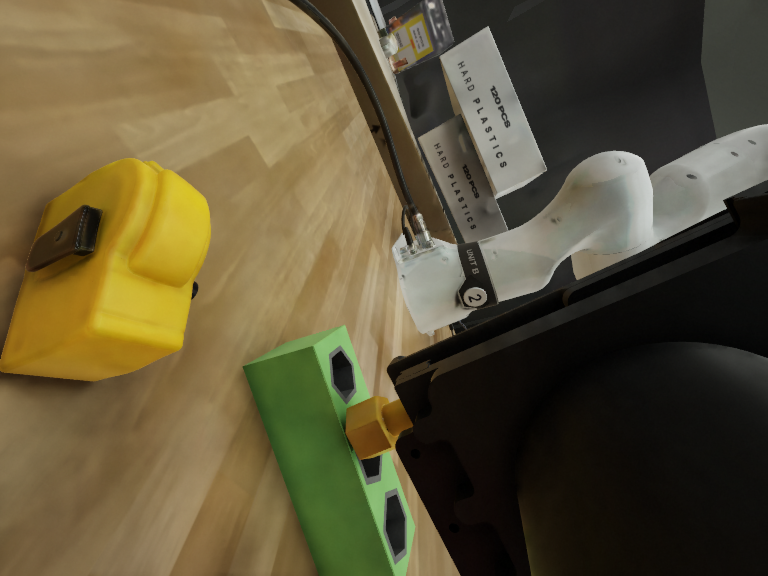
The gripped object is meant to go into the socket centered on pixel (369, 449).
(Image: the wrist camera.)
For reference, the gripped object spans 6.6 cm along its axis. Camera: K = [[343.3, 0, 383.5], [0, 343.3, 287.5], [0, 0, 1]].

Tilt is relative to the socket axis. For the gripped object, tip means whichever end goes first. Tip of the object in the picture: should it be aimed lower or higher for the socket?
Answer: higher

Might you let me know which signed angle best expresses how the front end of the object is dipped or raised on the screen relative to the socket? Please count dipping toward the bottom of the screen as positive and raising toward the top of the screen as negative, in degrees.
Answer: +9.5°

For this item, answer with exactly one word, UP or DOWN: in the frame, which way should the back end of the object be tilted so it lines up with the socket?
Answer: DOWN

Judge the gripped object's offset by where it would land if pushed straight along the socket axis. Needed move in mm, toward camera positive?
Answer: -20 mm

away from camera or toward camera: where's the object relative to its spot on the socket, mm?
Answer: toward camera, 20 mm

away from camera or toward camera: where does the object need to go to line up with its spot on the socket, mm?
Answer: away from camera, 20 mm

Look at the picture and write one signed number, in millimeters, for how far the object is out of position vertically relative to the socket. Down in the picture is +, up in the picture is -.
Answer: -9 mm

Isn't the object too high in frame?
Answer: Yes

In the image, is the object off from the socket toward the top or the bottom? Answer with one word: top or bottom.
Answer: top
